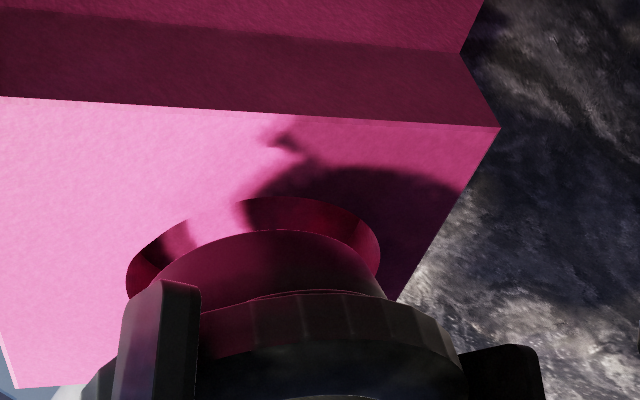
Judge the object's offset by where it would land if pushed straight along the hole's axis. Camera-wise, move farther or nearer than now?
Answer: Farther
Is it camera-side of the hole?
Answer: Yes.
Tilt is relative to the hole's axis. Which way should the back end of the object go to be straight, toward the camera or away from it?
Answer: Away from the camera, by 3°.
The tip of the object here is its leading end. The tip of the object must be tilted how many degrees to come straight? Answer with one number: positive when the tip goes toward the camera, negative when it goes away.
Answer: +3°
